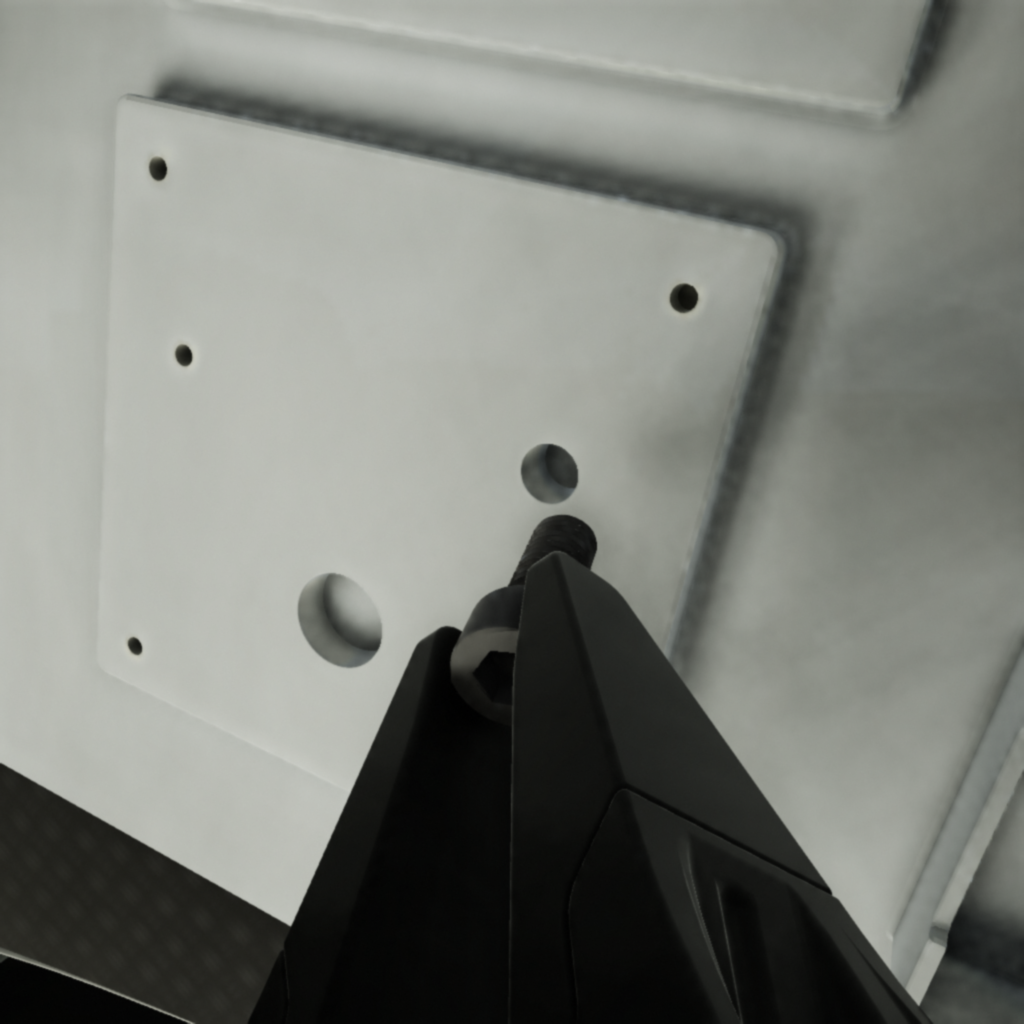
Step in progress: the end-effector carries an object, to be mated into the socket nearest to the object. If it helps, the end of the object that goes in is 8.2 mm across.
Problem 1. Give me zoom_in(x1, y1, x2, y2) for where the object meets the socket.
zoom_in(450, 410, 780, 740)
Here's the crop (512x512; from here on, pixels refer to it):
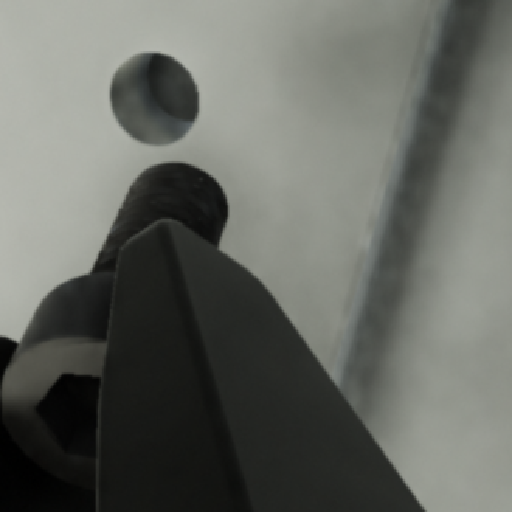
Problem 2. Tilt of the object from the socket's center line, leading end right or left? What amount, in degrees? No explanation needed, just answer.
left, 9°
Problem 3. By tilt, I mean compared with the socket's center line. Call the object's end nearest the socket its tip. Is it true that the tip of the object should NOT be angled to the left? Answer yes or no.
yes
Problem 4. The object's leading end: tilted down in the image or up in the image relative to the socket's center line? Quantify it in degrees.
up, 13°
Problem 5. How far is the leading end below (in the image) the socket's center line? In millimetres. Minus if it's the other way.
4
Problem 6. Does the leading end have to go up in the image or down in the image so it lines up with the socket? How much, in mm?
up, 4 mm
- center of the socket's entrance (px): (153,99)
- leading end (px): (178,203)
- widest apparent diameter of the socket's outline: 94 px
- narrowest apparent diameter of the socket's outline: 84 px
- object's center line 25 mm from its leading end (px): (103,390)
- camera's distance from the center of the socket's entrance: 13.6 cm
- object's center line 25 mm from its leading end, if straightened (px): (42,310)
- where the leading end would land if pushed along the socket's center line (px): (250,148)
